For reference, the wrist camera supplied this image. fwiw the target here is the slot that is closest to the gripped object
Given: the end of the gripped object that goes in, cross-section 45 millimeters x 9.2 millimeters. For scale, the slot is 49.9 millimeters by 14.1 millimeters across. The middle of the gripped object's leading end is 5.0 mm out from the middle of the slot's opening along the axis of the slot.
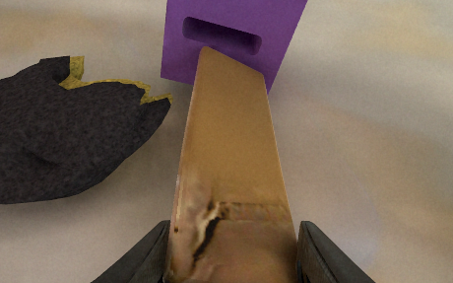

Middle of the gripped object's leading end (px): (232, 64)
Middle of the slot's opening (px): (222, 36)
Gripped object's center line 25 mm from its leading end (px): (233, 83)
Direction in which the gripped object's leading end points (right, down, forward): [-0.03, -0.66, 0.75]
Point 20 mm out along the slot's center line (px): (220, 53)
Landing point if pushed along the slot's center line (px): (232, 60)
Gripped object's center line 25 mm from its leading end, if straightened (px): (230, 87)
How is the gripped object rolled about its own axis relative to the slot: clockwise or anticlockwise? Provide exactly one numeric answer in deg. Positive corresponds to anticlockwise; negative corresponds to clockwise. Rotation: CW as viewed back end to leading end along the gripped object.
-13
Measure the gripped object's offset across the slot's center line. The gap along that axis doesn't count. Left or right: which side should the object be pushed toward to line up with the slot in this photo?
left
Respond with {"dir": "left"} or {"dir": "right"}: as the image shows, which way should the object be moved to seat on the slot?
{"dir": "left"}
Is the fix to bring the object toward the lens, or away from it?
Toward the lens, 16 mm.
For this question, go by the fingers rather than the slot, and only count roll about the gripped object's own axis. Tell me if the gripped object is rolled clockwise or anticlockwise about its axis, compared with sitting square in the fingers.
Clockwise
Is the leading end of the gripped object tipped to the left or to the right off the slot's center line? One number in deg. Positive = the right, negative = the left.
-3
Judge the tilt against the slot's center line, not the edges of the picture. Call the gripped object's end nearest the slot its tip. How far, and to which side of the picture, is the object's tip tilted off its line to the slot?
3° to the left
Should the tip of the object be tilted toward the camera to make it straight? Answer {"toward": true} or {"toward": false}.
{"toward": true}
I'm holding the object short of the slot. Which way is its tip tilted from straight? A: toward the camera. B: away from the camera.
B
